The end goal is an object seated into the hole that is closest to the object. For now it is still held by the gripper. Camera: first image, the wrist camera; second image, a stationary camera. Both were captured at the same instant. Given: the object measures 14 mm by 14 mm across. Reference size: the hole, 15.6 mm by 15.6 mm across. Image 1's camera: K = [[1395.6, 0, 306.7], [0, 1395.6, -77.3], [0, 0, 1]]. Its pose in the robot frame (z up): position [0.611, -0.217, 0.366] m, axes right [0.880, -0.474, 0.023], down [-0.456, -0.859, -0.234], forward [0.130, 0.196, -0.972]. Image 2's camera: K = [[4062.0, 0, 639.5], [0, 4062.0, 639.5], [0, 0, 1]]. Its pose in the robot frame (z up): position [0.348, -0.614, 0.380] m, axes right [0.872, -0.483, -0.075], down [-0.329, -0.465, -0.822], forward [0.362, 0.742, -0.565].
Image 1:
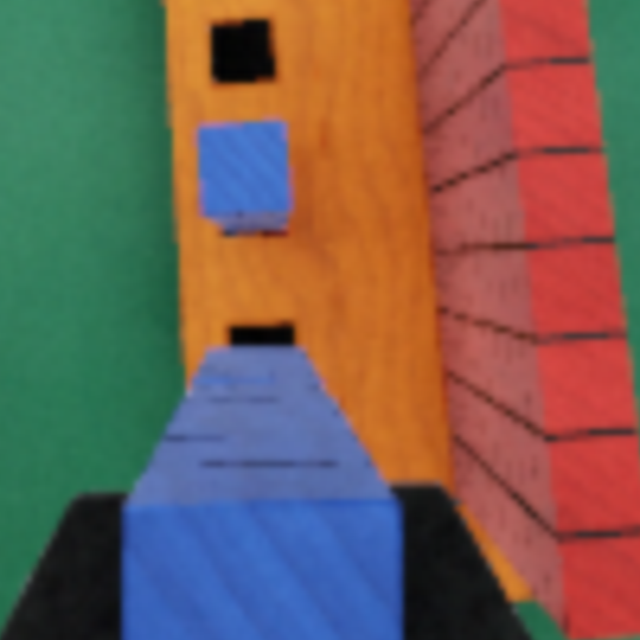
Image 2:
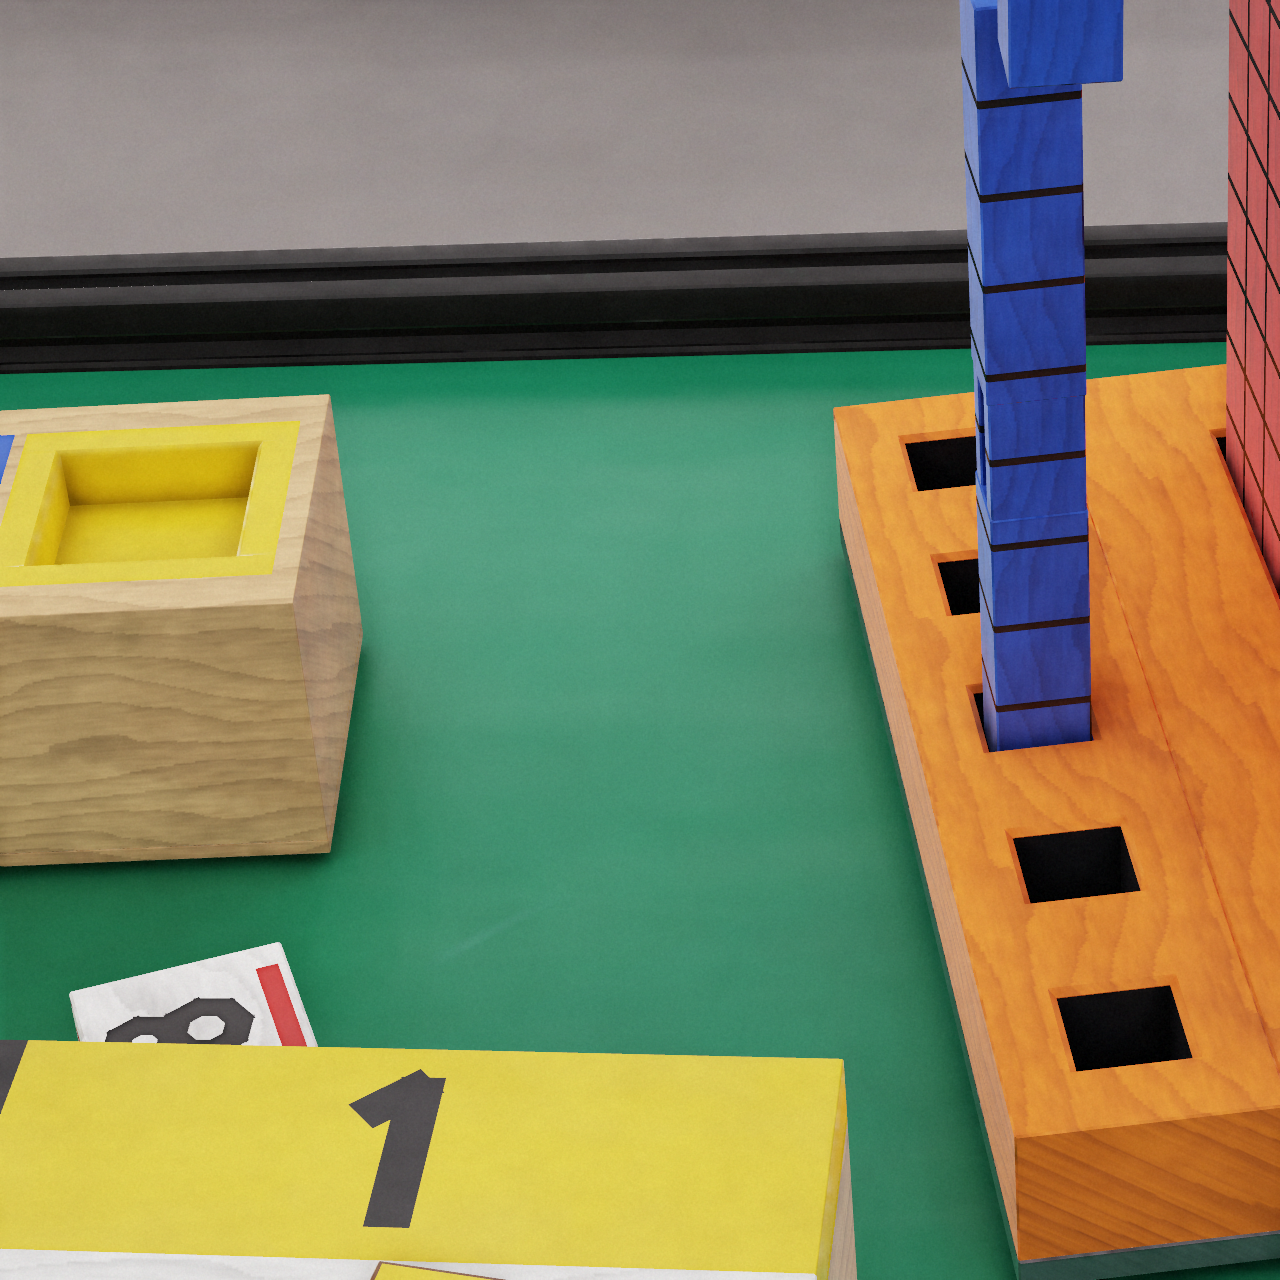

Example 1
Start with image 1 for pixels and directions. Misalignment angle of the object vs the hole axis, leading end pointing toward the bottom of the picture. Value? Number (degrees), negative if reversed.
0
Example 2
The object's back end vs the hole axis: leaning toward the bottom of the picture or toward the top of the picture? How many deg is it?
0 degrees
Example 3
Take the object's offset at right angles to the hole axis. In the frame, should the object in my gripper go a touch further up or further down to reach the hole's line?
down
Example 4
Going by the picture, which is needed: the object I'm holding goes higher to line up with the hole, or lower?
lower
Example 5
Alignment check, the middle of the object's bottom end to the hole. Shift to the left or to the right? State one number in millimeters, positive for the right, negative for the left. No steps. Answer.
0.0
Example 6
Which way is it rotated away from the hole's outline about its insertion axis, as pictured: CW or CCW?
CW
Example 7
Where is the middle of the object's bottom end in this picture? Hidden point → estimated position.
[255, 397]
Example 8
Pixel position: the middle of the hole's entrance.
[262, 359]
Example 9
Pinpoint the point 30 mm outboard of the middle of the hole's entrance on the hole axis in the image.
[261, 368]
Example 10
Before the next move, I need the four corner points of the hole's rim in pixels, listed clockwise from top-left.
[224, 325], [294, 319], [300, 393], [229, 399]
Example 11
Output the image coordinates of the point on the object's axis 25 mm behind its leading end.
[255, 414]
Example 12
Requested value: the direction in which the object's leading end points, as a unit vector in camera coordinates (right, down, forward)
[-0.04, 0.24, 0.97]
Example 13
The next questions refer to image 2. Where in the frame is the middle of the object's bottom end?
[1059, 60]
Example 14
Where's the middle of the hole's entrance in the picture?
[1076, 859]
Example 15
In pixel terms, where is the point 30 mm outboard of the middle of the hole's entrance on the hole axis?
[1072, 684]
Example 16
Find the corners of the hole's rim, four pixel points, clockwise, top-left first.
[1008, 830], [1122, 817], [1145, 888], [1028, 901]
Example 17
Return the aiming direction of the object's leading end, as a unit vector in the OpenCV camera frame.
[0.06, 0.83, 0.56]
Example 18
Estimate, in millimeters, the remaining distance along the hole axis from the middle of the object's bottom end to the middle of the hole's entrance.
122.8 mm
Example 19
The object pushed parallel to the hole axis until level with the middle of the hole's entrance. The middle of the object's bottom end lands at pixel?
[1074, 847]
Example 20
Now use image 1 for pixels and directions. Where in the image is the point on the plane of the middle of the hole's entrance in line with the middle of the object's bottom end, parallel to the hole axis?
[262, 346]
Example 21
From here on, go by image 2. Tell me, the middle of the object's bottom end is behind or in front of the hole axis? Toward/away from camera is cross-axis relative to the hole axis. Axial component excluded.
behind
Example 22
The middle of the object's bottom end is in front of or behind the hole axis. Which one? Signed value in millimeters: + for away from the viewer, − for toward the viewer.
2.8
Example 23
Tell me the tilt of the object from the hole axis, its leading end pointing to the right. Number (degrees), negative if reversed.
-1
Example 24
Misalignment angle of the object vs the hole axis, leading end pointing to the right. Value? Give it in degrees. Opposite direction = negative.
-1
